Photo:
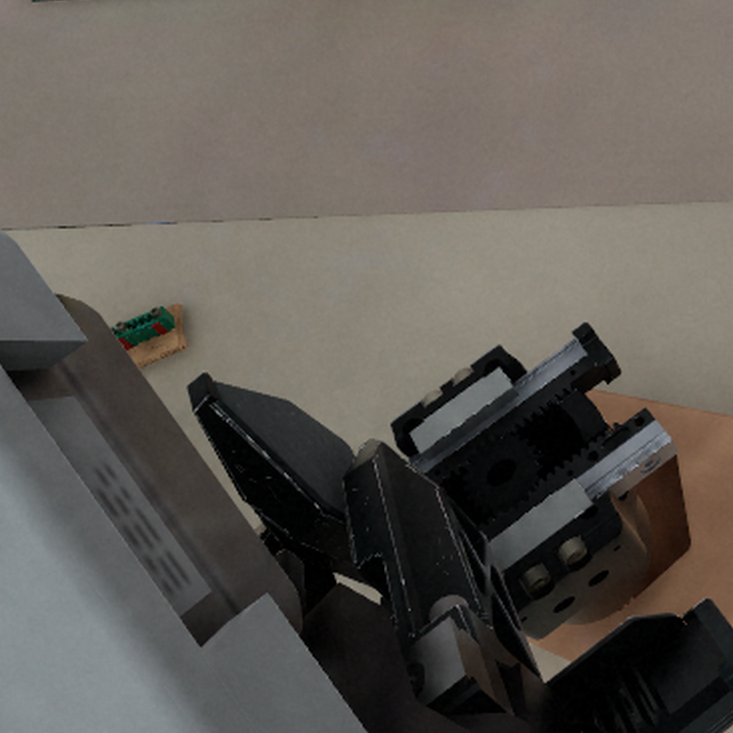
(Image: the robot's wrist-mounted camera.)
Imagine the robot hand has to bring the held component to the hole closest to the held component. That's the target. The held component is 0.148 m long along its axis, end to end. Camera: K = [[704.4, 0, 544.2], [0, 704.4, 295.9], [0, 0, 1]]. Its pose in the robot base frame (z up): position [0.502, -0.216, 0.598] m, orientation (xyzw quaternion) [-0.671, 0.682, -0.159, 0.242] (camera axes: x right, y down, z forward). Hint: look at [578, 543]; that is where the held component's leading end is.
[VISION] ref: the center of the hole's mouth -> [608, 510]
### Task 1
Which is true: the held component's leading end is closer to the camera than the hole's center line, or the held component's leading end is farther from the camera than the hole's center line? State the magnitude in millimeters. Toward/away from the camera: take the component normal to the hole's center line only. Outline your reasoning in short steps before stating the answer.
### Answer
Leading end at [578, 543], hole at [608, 510]
Gap along the axis ≈ 6.2 mm
Pushed straight in, it lands at [587, 545]
Its miss has a component of 12.8 px farther from the camera
Scale that way ≈ 2.69 px/mm
Offset = 12.8 / 2.69 = 4.8 mm
So: 4.8 mm farther
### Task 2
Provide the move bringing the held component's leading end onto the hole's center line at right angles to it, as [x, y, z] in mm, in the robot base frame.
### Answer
[9.8, -7.3, 4.6]
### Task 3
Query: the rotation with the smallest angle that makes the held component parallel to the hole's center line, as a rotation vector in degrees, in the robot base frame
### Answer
[-13, -7, 2]
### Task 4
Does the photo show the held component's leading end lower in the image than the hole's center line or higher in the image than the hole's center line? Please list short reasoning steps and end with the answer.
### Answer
Leading end at [578, 543], hole at [608, 510]
Gap along the axis ≈ 6.2 mm
Pushed straight in, it lands at [587, 545]
Its miss has a component of 38.5 px down in the image
Scale that way ≈ 3.16 px/mm
Offset = 38.5 / 3.16 = 12.2 mm
So: Lower
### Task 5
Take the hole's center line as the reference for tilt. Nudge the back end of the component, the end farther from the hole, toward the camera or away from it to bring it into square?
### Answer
Away from it
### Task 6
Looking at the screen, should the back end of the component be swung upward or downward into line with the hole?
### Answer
downward
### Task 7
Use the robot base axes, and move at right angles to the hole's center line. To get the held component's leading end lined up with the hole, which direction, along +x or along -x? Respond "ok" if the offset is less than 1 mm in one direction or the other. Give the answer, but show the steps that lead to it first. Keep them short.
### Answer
Move down in the image ≈ -12.2 mm, along [-0.94, 0.26, -0.24]
Move farther from the camera ≈ -4.8 mm, along [0.33, 0.87, -0.37]
x: -12.2 × -0.94 + -4.8 × 0.33 = 9.9 mm
So: +x
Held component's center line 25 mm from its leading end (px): [554, 521]
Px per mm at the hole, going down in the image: 3.1
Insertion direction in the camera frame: [0.53, 0.38, 0.76]
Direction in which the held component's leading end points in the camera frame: [0.32, 0.53, 0.79]
